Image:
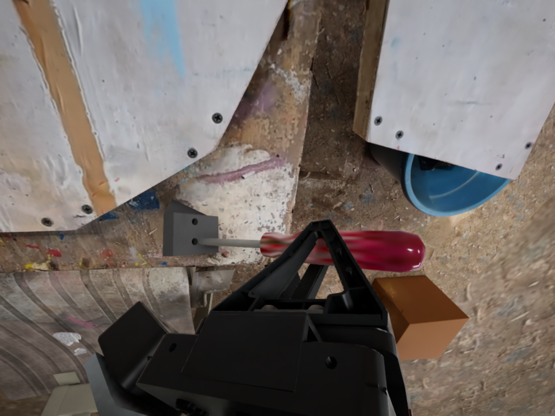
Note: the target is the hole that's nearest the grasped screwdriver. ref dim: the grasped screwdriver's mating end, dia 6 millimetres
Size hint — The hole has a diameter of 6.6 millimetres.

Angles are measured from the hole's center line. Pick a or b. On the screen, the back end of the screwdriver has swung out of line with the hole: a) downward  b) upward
a

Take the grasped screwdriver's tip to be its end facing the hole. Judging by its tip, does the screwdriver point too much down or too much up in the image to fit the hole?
up

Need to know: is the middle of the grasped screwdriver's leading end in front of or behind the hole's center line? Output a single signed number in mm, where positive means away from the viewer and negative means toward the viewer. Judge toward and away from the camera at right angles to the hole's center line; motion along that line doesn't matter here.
-3.9

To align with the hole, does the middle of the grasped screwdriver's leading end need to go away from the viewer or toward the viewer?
Away
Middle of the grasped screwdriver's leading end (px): (199, 241)
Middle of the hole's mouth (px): (194, 241)
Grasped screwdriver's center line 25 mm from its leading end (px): (219, 242)
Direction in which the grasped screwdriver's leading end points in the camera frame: [-0.84, 0.04, 0.55]
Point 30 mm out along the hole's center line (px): (217, 240)
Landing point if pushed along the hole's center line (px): (191, 241)
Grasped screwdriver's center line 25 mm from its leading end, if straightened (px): (219, 239)
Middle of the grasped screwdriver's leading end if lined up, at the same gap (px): (203, 241)
